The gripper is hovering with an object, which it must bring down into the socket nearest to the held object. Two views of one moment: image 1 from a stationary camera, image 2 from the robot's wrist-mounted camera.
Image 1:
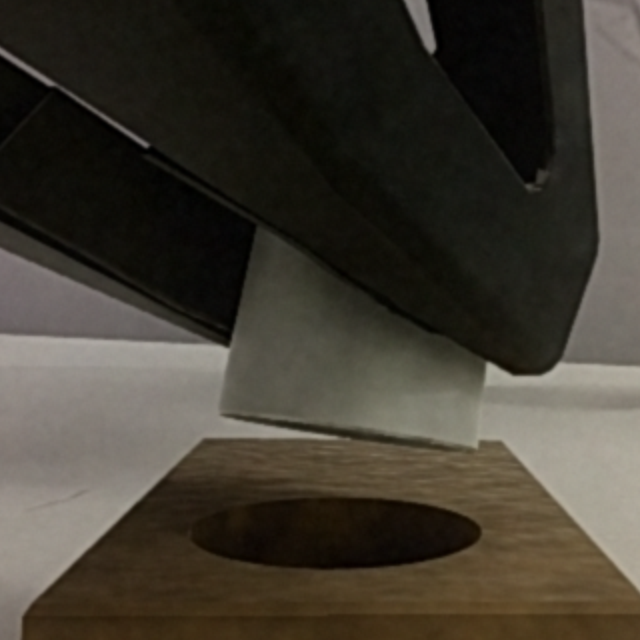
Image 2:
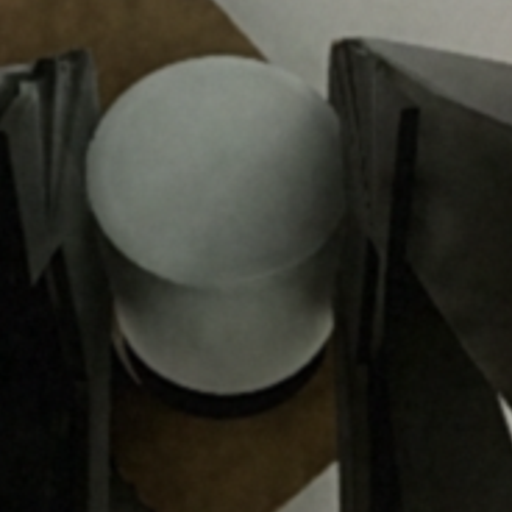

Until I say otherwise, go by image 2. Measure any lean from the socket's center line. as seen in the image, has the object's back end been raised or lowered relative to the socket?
it's been raised.
